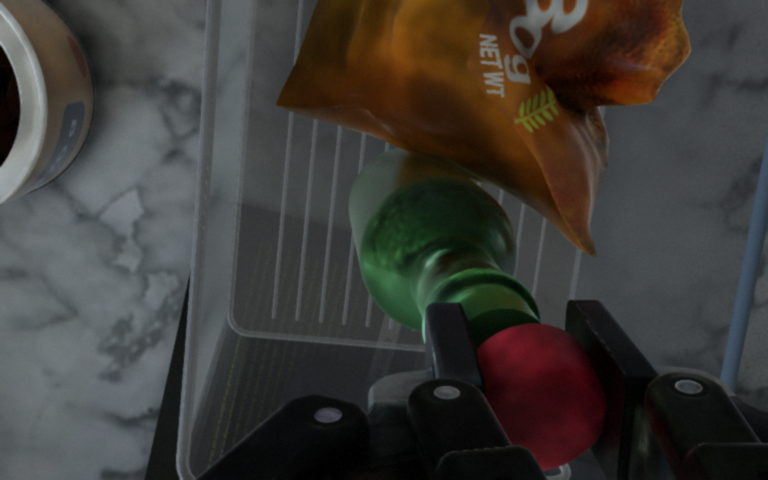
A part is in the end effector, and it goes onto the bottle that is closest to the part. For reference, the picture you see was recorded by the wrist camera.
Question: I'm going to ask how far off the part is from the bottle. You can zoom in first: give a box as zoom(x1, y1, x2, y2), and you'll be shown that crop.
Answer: zoom(410, 220, 650, 460)
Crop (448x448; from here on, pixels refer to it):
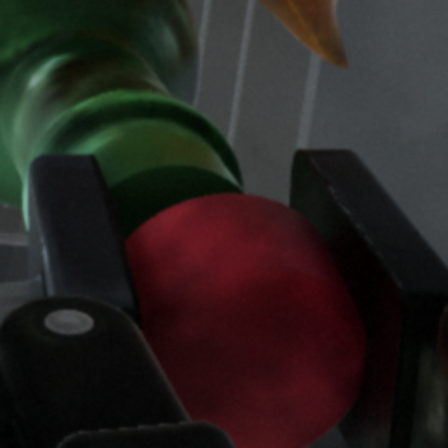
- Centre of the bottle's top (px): (170, 261)
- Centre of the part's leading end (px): (216, 291)
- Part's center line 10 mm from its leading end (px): (238, 352)
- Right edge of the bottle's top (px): (270, 259)
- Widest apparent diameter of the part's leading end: 236 px
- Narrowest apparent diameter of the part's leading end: 186 px
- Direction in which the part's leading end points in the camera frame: [-0.06, -0.44, 0.89]
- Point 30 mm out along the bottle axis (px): (247, 386)
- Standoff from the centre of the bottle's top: 4.7 mm
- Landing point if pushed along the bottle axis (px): (205, 274)
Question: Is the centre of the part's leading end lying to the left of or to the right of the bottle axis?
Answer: Right
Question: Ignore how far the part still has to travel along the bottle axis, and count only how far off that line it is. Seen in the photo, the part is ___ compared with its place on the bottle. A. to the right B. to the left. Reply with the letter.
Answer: A
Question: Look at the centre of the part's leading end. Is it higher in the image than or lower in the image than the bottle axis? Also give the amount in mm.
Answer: 1.5 mm lower
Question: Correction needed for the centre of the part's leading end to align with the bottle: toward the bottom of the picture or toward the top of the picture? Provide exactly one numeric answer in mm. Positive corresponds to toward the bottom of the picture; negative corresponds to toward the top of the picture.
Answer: -1.5
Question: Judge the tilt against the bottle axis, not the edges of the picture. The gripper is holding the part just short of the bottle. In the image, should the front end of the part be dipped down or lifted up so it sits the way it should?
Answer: down
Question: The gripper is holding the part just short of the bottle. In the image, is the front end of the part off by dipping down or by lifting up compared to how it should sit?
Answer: up
